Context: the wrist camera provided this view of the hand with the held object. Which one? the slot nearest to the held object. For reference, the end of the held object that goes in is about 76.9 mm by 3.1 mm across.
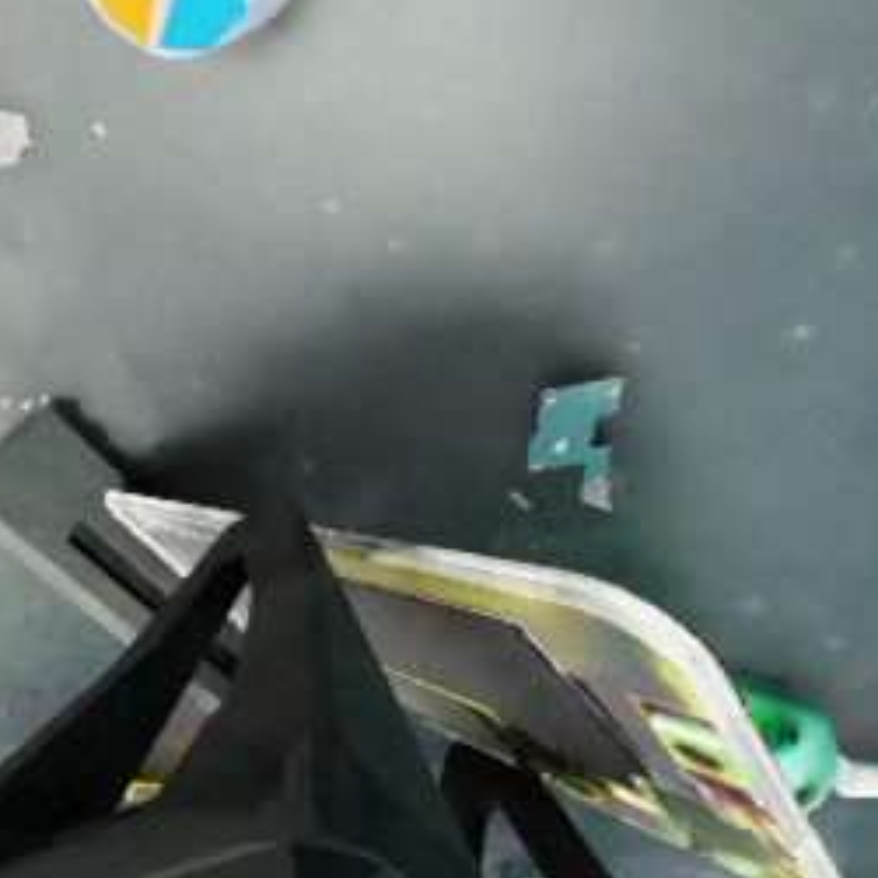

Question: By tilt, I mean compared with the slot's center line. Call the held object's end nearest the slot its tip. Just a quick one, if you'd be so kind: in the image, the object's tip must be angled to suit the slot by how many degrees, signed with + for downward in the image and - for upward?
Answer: +10°

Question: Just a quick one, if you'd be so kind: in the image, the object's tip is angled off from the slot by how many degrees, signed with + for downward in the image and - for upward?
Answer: -10°

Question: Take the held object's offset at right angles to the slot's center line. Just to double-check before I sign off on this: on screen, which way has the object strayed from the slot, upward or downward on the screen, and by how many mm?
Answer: Upward, 12.5 mm

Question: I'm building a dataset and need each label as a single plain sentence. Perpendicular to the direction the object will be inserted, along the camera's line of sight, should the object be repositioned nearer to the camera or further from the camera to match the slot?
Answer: It should be repositioned nearer to the camera.

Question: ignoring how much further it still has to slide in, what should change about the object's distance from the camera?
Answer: make it closer

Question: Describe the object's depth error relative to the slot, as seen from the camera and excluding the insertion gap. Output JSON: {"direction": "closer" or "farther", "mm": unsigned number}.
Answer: {"direction": "farther", "mm": 3.2}

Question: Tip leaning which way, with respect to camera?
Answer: Away from the camera.

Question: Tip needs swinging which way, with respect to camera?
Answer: Toward the camera.
